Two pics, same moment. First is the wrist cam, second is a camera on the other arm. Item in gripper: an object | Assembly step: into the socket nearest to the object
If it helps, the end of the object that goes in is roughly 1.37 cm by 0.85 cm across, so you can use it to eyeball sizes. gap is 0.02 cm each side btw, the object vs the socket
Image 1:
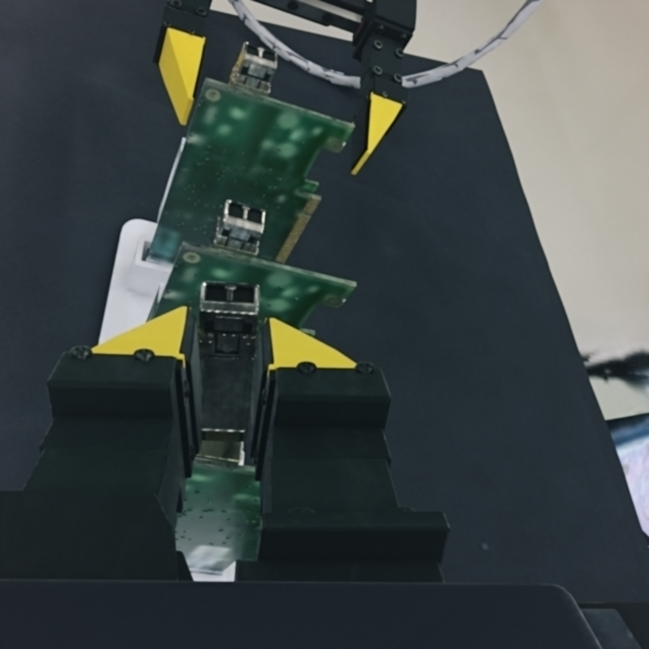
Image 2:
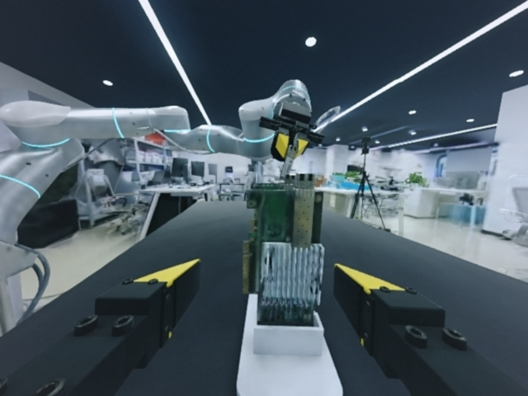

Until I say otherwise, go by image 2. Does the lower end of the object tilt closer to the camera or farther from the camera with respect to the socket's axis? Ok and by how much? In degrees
Farther, 13°
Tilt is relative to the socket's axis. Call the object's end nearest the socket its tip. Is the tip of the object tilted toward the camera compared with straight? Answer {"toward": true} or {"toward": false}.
{"toward": false}
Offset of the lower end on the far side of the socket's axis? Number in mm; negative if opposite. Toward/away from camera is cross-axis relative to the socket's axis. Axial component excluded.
1
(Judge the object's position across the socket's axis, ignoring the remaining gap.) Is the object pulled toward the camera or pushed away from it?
pushed
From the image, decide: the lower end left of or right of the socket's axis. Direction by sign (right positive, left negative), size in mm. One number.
-1
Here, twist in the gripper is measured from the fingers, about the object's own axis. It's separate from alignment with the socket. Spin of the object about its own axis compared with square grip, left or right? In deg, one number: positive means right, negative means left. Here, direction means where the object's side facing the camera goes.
-1
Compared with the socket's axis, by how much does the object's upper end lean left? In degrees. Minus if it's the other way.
-16
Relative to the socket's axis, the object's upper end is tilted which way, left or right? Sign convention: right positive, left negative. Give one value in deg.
16
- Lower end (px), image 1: (222, 441)
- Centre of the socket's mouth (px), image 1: (217, 441)
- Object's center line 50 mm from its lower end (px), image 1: (229, 315)
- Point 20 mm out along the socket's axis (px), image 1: (237, 414)
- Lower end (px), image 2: (282, 179)
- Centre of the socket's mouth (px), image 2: (283, 182)
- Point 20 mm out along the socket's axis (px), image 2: (283, 170)
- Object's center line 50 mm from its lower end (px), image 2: (292, 150)
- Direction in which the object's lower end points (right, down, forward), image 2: [-0.27, 0.90, 0.35]
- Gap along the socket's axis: 4 mm
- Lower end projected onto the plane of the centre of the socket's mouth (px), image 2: (282, 182)
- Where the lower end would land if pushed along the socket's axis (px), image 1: (218, 446)
